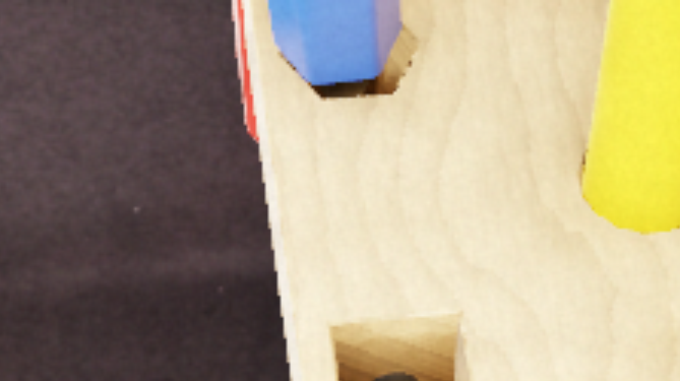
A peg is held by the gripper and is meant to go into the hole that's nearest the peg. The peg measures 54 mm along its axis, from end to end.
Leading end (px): x=337, y=34
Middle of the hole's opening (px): x=349, y=49
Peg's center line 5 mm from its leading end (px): x=335, y=11
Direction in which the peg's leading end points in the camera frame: [-0.04, 0.26, 0.96]
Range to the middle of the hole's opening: 27.2 cm
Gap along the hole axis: 2.2 mm
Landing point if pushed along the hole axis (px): x=337, y=46
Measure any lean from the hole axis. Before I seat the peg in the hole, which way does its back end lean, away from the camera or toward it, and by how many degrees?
Toward the camera, by 11 degrees.
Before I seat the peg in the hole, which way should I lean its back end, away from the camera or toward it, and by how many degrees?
Away from the camera, by 11 degrees.
